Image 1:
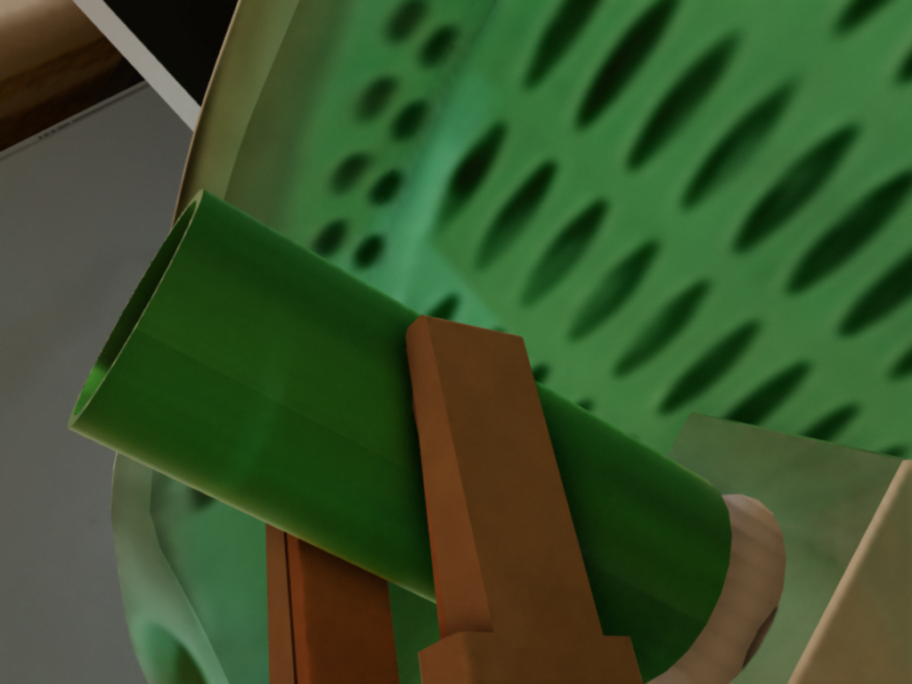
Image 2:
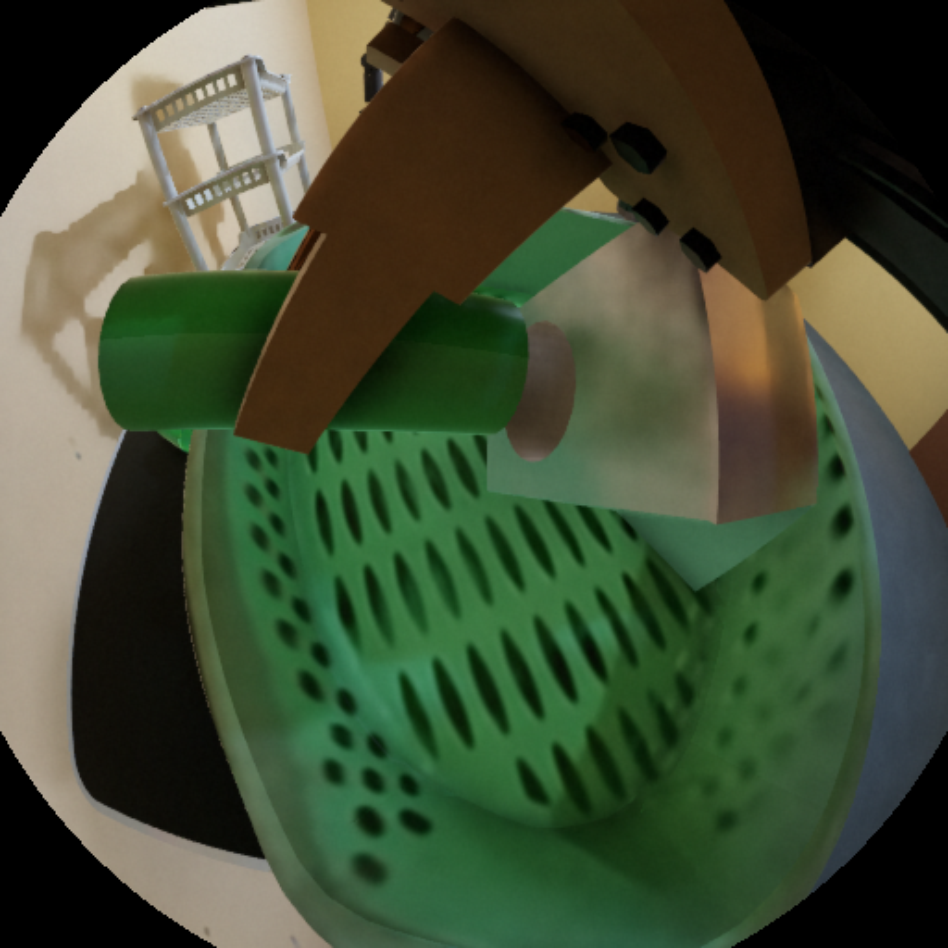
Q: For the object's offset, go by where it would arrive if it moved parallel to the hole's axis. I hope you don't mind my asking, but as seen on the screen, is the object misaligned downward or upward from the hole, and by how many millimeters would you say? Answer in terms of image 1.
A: Downward, 0.7 mm
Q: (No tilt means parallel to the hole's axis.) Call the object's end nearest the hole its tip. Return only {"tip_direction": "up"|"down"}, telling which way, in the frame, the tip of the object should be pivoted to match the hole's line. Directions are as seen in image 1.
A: {"tip_direction": "down"}
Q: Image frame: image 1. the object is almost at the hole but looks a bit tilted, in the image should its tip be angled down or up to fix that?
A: its tip should be angled down.
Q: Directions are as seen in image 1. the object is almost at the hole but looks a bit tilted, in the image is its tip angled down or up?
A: its tip is angled up.
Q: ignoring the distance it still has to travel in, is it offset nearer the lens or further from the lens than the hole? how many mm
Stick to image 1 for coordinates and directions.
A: nearer the lens, 4.3 mm
